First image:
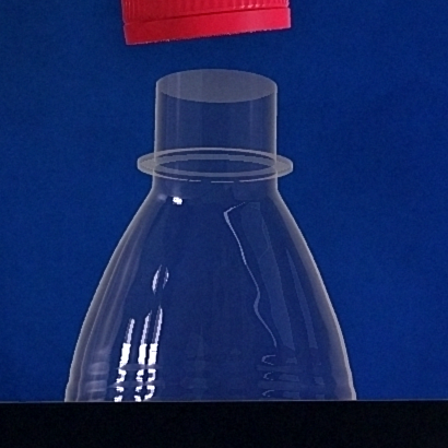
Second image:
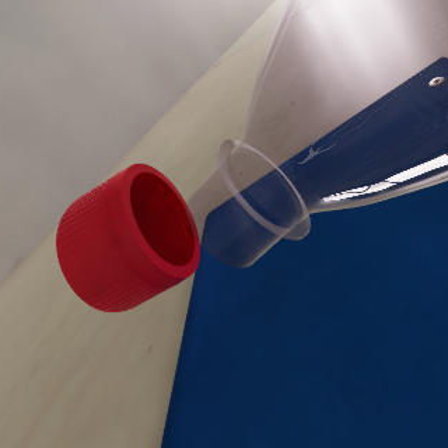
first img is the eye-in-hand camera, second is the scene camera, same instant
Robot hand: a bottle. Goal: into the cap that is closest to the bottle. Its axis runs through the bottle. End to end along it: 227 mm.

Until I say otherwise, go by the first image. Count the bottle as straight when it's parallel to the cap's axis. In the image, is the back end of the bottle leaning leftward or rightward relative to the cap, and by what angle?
Leftward, 7°

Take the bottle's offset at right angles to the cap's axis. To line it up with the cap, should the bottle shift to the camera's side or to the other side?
the camera's side

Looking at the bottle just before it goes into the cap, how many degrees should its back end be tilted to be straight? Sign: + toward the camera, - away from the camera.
-19°

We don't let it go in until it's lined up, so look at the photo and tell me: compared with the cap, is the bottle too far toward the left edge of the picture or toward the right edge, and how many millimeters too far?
Toward the right edge, 0.6 mm
